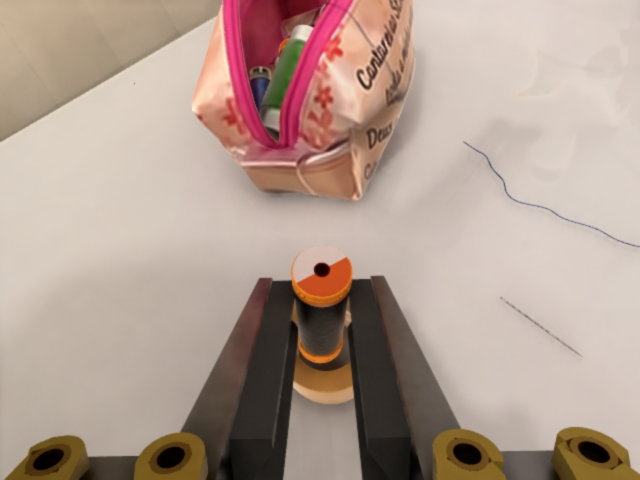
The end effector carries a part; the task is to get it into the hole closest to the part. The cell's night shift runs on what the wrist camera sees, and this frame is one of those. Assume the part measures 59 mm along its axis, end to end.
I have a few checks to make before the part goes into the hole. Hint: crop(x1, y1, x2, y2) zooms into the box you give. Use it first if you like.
crop(220, 240, 390, 410)
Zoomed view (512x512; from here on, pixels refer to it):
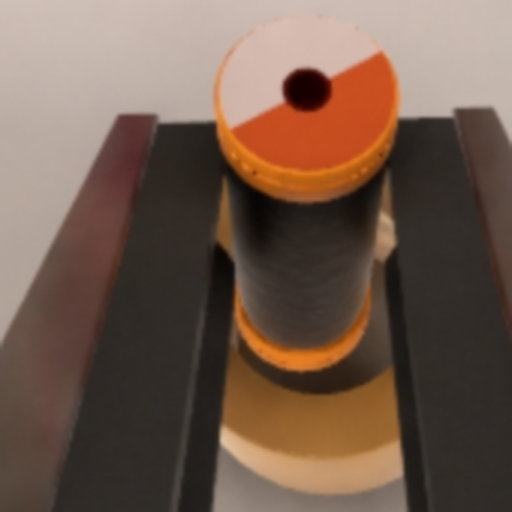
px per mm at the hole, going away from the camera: 7.1
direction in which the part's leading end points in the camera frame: [-0.01, 0.55, 0.84]

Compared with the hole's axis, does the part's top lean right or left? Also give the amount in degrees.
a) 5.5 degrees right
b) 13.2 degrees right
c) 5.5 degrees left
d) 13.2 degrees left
a

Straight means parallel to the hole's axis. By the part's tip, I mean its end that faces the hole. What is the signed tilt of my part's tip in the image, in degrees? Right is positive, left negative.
-5.5°
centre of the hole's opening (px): (318, 288)

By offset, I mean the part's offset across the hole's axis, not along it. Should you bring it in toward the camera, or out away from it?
Out away from it

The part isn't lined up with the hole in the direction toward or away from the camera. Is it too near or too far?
Too near
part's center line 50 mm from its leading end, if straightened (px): (259, 139)
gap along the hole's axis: 2.7 mm
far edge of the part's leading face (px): (287, 245)
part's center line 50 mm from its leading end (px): (306, 131)
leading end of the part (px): (302, 306)
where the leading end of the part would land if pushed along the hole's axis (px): (303, 312)
